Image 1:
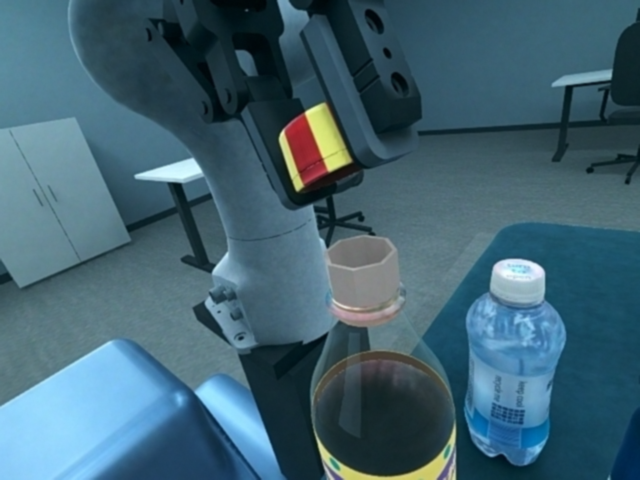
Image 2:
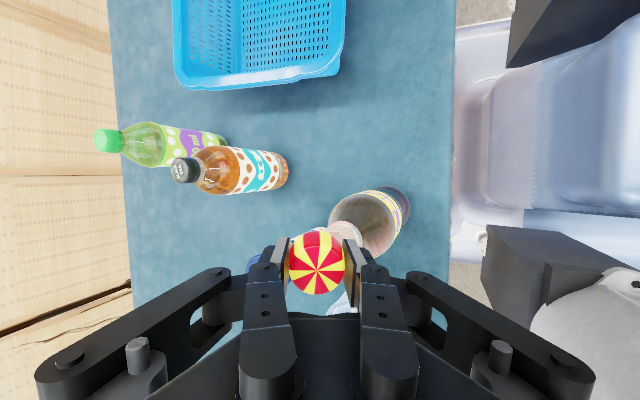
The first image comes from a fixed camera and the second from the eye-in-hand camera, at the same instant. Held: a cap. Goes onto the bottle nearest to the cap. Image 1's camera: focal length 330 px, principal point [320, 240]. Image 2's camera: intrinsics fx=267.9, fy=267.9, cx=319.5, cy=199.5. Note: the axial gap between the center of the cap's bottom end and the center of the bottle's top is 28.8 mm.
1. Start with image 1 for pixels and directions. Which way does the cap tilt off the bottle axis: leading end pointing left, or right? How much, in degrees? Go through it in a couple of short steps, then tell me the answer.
Leading end at [343, 173]
10 mm back along its center line: [331, 143]
If it were straight, that would be at [338, 140]
The difference has a component of 8.5 px left
At about 3.28 px/mm, that's 8.5 / 3.28 = 2.6 mm
Its tail end leans asin(2.6 / 10) = 15° that way, so its leading end points right
=> 15 degrees right
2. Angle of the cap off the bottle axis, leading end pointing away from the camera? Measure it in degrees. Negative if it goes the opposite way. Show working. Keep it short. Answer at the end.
If it were straight, the cap would be seen about 76° from end-on
It's seen about 97° from end-on
Its tail end leans 97 - 76 = 21° away from the camera, so its leading end points towards the camera
=> -21
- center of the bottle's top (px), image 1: [359, 250]
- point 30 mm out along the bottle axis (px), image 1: [347, 167]
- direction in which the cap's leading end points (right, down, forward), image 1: [0.39, 0.92, 0.04]
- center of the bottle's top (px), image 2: [333, 247]
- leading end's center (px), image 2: [316, 256]
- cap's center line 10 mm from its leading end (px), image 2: [316, 263]
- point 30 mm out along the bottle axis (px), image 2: [315, 260]
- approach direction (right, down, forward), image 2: [0.39, -0.09, 0.91]
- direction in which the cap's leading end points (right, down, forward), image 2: [-0.03, -0.21, 0.98]
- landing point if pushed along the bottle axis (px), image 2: [333, 244]
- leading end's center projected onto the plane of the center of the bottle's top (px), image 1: [355, 253]
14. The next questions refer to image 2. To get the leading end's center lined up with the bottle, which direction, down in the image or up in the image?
down
